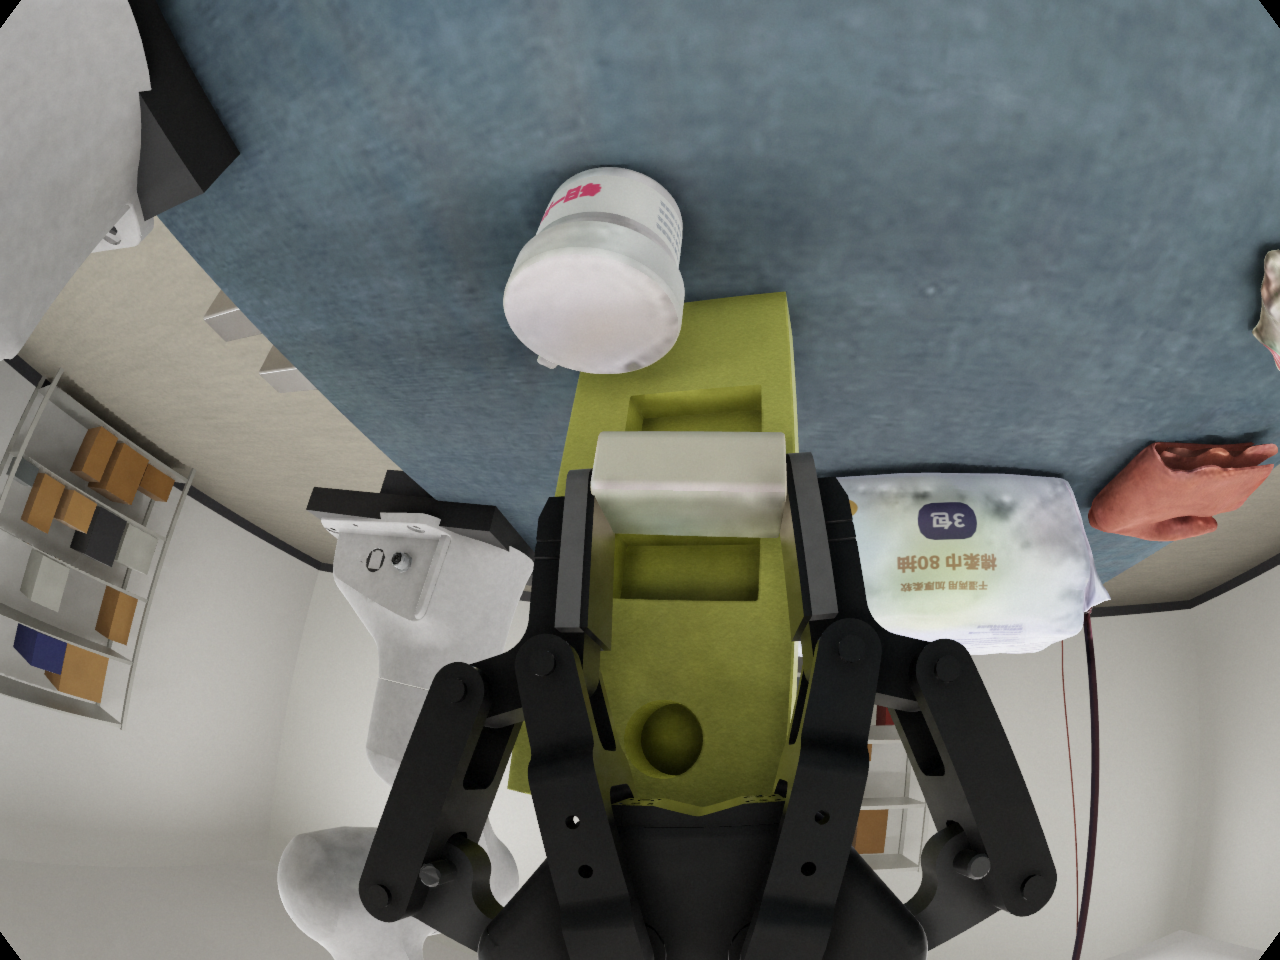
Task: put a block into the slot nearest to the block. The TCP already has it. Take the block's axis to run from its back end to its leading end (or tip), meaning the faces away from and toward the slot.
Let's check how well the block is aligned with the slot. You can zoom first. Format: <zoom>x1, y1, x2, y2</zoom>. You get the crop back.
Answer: <zoom>510, 380, 890, 760</zoom>
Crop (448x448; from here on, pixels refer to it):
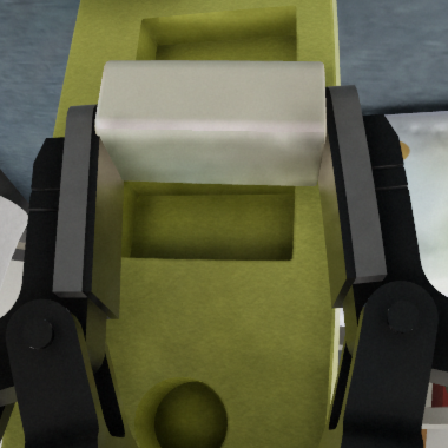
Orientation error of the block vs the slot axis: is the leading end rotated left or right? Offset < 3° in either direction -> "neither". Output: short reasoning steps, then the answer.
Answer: Leading end at [220, 152]
20 mm back along its center line: [212, 106]
If it were straight, that would be at [196, 109]
The difference has a component of 16.3 px right
At about 5.32 px/mm, that's 16.3 / 5.32 = 3.1 mm
Its back end leans asin(3.1 / 20) = 9° that way, so its leading end points left
=> left
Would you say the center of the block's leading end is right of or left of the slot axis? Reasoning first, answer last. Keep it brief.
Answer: Leading end at [220, 152], slot at [200, 216]
Gap along the axis ≈ 25.8 mm
Pushed straight in, it lands at [242, 193]
Its miss has a component of 43.3 px right
Scale that way ≈ 3.96 px/mm
Offset = 43.3 / 3.96 = 10.9 mm
=> right
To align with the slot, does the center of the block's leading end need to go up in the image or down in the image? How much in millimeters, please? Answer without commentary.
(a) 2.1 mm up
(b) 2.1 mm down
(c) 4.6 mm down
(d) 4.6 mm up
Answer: c
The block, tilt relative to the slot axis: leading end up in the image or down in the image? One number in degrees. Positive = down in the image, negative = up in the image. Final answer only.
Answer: 0
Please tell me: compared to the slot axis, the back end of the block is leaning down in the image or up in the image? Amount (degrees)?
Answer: 0°
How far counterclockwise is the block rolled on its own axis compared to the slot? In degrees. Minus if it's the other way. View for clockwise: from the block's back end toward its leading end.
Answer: 1
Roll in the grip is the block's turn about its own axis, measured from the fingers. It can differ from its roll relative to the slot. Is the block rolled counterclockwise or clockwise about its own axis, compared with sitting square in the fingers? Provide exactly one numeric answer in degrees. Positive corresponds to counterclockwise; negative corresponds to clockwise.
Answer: -6
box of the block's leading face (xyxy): [121, 118, 316, 188]
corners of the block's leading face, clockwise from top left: [130, 118], [316, 121], [316, 188], [121, 183]
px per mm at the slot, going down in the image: 3.8
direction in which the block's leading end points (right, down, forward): [0.16, 0.47, 0.87]
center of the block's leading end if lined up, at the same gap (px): [170, 178]
